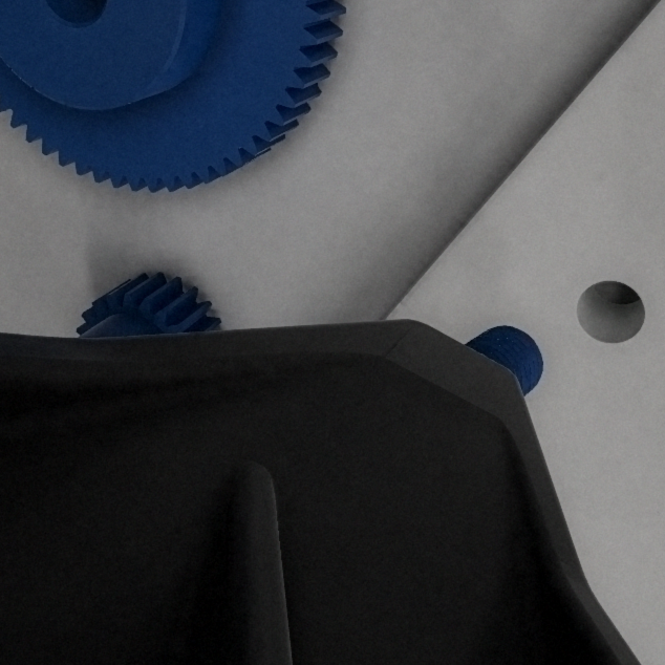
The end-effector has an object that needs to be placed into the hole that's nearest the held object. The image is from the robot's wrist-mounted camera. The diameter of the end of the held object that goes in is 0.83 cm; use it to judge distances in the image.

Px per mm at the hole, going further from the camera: 6.8
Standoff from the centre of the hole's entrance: 26.9 mm
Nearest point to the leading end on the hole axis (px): (581,405)
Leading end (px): (508,360)

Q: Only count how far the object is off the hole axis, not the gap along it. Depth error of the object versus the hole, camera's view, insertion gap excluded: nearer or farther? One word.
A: nearer

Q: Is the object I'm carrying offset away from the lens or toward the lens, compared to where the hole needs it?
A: It's offset toward the lens.
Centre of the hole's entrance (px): (610,312)

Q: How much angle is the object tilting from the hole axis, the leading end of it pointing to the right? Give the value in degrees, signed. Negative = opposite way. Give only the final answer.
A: 12

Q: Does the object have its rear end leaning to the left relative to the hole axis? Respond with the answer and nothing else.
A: Yes

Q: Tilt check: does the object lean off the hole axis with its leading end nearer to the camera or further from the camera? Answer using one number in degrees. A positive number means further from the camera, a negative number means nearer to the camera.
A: 4
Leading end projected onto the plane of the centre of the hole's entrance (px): (550,276)
